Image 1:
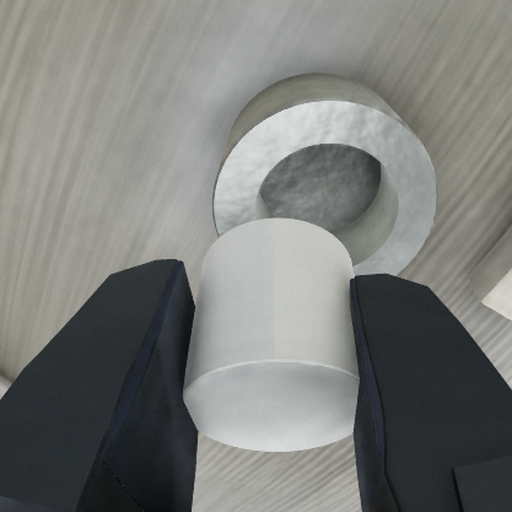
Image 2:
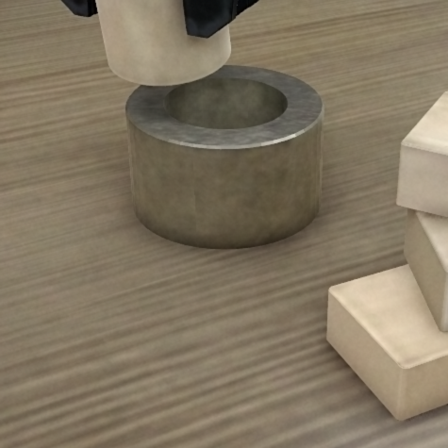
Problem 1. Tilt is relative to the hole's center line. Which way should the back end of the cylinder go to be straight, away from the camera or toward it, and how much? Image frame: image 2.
Away from the camera, 7 degrees.
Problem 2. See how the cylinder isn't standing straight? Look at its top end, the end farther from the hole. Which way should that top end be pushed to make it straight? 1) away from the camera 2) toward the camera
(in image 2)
1
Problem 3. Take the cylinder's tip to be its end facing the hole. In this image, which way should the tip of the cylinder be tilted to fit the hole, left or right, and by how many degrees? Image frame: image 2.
Left, 5 degrees
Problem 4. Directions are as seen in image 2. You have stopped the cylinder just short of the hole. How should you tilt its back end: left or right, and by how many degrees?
Right, 5°
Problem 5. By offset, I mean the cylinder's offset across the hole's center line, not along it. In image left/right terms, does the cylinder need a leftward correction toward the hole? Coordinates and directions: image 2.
No
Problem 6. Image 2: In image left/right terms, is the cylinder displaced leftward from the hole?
Yes
